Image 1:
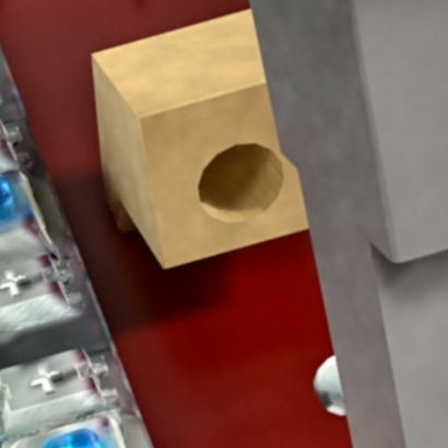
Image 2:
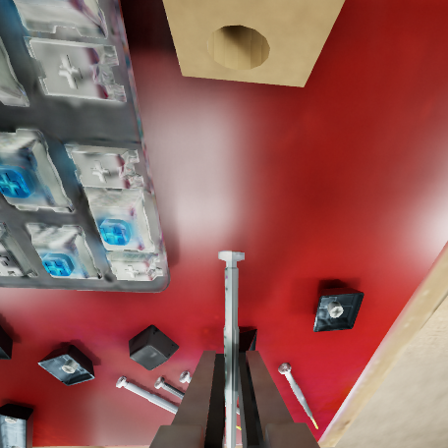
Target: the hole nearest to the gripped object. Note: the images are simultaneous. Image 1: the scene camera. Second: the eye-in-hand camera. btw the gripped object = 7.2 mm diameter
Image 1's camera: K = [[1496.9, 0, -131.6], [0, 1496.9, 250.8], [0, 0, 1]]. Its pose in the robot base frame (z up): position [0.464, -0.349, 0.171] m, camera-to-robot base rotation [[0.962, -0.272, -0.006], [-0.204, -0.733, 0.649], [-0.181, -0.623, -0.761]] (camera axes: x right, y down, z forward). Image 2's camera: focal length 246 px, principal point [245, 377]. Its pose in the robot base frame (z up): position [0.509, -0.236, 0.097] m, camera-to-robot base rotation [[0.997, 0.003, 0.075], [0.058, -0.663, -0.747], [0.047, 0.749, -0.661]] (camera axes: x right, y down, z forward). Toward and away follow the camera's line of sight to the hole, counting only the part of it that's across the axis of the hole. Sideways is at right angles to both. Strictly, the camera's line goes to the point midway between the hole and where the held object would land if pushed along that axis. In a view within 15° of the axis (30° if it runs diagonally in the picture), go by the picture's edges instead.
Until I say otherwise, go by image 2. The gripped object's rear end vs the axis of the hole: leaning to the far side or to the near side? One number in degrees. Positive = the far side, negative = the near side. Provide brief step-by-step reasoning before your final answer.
If it were straight, the gripped object would be seen about 91° from end-on
It's seen about 88° from end-on
Its rear end leans 91 - 88 = 3° to the near side, so its leading end points to the far side
Final answer: -3
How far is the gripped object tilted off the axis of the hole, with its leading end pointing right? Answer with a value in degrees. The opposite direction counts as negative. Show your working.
Leading end at [231, 250]
50 mm back along its center line: [229, 409]
If it were straight, that would be at [230, 405]
The difference has a component of 0.8 px left
At about 2.79 px/mm, that's 0.8 / 2.79 = 0.3 mm
Its rear end leans asin(0.3 / 50) = 0° that way
Final answer: 0
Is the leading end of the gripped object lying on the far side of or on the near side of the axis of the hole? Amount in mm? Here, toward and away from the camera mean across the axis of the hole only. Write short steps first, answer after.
Image 2: leading end at [231, 250], hole at [238, 50]
Image 1: leading end at [343, 377], hole at [241, 183]
Let g be the gap along the axis, d the offset away from image 2's camera, and s the offset to the right in image 2
s ≈ -0.9 mm
In image 2 it looks 32.4 mm out along the axis: 0.9 g + 0.43 d = 32.4
In image 1 it looks 23.6 mm out along the axis: 0.54 g + 0.76 d + 0.35 s = 23.6
Solving: g = 31.7 mm, d = 8.9 mm
Final answer: 8.9 mm to the far side
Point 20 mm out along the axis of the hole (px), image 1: [301, 258]
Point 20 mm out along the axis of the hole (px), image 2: [236, 190]
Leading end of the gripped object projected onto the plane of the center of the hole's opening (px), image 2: [233, 79]
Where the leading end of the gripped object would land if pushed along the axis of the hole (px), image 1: [243, 244]
